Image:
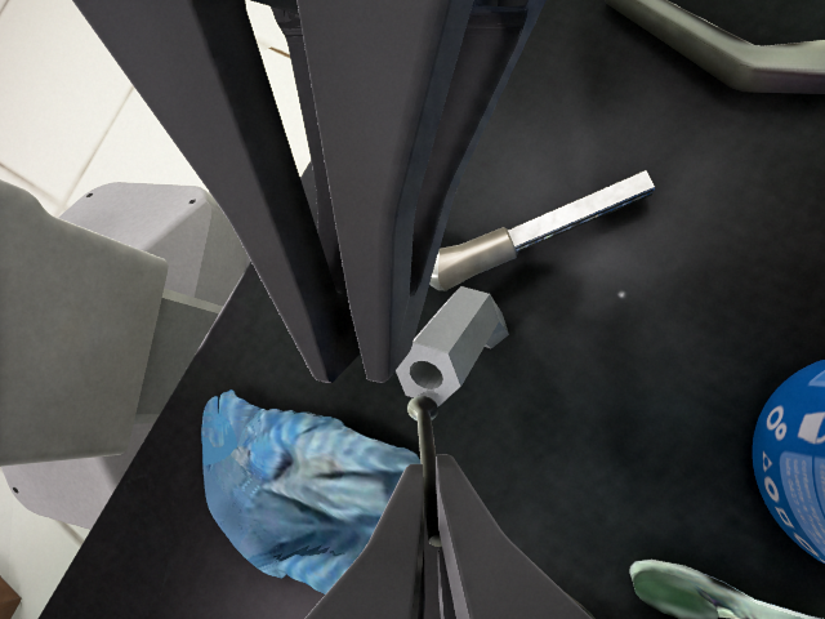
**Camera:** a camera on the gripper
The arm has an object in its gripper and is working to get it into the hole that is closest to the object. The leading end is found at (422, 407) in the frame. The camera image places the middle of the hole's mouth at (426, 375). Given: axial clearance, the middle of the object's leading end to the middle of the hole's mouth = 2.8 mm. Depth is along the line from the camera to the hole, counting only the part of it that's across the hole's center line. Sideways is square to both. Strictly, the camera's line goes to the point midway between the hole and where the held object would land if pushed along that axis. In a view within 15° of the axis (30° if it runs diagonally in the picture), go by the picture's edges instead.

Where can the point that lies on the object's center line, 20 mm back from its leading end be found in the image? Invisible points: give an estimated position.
(424, 451)
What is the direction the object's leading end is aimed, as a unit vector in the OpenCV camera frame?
[0.00, -0.34, 0.94]
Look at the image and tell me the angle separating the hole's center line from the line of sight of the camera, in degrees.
36
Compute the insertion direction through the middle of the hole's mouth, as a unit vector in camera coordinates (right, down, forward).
[0.36, -0.37, 0.85]
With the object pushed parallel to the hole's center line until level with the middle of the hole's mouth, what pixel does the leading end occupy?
(426, 401)
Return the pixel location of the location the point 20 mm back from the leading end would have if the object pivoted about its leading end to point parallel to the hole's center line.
(392, 452)
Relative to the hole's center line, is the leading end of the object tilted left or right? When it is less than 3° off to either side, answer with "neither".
Left
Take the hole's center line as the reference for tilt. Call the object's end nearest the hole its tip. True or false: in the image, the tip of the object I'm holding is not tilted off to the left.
False
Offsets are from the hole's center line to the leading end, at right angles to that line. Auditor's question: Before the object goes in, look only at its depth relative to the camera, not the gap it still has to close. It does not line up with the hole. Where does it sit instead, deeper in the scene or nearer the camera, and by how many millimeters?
Deeper in the scene, 7.0 mm
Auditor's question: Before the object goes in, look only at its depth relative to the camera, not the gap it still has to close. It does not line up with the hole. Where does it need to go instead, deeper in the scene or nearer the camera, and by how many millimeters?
Nearer the camera, 7.0 mm
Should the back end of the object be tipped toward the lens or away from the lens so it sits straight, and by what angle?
Away from the lens, 14°
